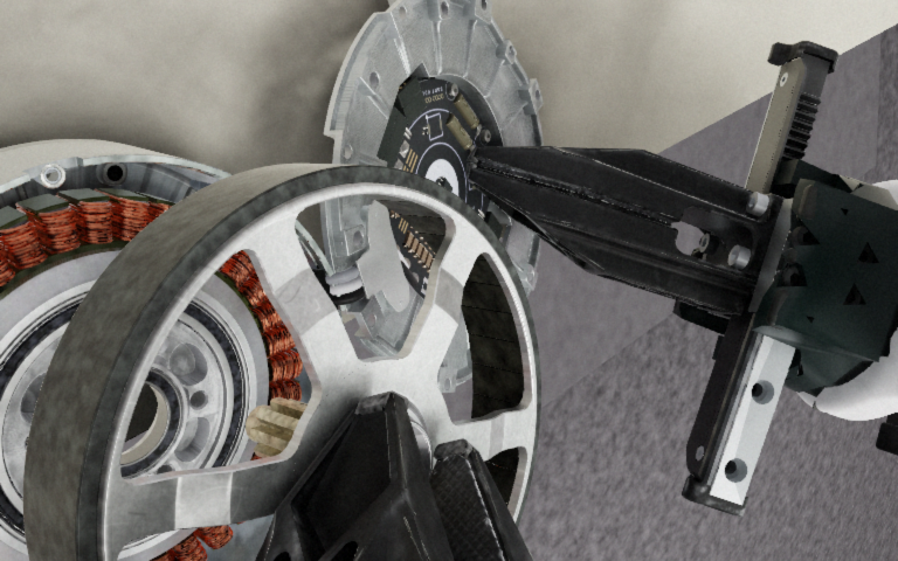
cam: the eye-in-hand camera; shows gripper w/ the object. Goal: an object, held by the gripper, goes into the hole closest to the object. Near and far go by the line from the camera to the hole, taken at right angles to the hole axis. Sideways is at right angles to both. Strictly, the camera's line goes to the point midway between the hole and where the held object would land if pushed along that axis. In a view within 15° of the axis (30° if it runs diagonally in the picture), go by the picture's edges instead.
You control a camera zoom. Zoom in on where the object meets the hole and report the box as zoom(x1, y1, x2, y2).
zoom(0, 221, 340, 561)
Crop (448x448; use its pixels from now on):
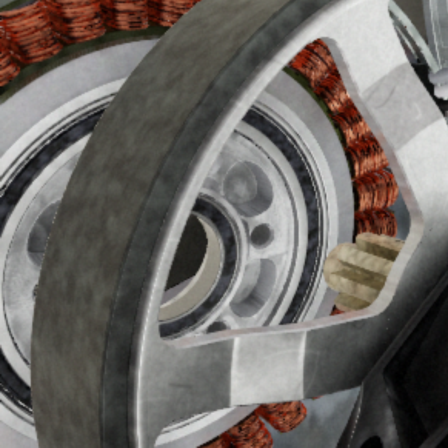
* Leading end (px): [343, 266]
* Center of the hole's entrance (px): [167, 266]
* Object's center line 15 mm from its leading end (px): [419, 293]
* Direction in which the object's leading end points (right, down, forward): [-0.73, -0.10, 0.67]
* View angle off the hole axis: 31°
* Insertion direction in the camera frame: [-0.67, -0.21, 0.71]
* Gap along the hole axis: 23.3 mm
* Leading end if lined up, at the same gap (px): [248, 330]
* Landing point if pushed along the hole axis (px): [255, 212]

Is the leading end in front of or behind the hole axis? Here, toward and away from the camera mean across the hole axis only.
Behind

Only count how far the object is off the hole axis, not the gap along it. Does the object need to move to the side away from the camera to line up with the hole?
No

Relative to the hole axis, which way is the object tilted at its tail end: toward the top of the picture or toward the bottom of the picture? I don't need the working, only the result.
Up

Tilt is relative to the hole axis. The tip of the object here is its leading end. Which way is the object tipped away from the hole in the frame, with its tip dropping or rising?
dropping
